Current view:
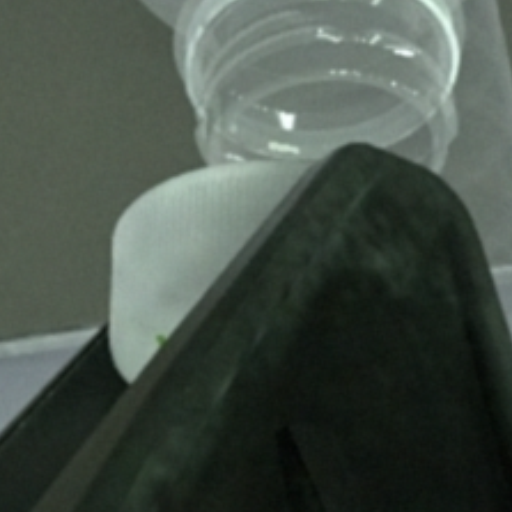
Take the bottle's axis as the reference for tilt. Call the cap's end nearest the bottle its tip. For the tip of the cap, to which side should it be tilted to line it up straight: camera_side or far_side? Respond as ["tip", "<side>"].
["tip", "far_side"]

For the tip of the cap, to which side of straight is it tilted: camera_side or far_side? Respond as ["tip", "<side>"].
["tip", "camera_side"]

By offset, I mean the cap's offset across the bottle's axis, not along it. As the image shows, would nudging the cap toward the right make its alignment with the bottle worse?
No

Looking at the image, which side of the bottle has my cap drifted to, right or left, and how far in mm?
Left, 6.3 mm

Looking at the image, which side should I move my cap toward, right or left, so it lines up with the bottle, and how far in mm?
Right, 6.3 mm
